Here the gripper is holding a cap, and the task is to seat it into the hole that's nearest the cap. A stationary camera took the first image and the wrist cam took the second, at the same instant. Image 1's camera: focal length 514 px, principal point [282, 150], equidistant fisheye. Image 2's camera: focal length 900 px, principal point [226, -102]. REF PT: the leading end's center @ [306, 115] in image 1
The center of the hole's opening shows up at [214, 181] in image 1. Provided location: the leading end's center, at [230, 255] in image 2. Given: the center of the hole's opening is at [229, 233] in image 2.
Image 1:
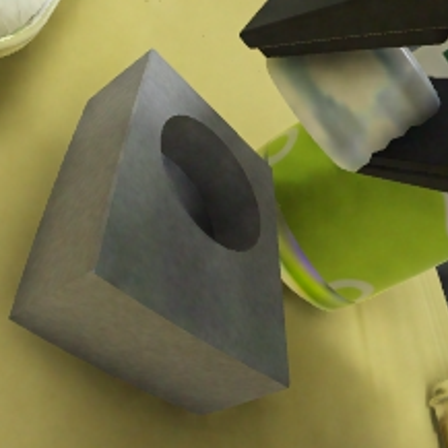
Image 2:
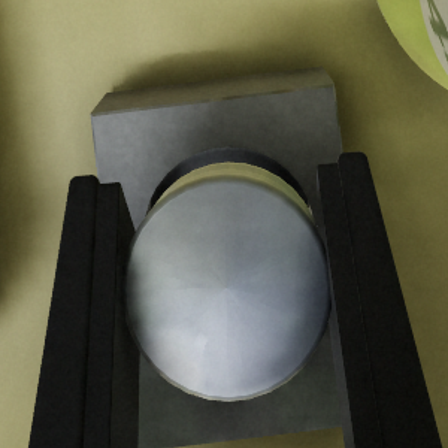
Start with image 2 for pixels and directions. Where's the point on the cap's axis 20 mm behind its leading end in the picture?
[226, 284]
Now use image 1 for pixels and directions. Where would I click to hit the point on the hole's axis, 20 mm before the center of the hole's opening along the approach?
[294, 132]
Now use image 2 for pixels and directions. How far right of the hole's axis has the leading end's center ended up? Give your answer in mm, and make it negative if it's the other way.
0
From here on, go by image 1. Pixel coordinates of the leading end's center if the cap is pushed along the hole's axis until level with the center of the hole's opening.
[217, 170]
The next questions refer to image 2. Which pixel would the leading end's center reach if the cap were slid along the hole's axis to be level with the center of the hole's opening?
[230, 211]
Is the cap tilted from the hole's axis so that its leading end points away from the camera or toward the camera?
Away
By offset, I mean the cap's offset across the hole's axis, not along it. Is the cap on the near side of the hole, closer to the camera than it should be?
Yes
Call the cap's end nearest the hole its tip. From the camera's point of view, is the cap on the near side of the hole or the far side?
The near side.
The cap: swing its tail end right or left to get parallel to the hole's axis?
Right
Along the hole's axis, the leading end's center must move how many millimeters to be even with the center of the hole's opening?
23 mm
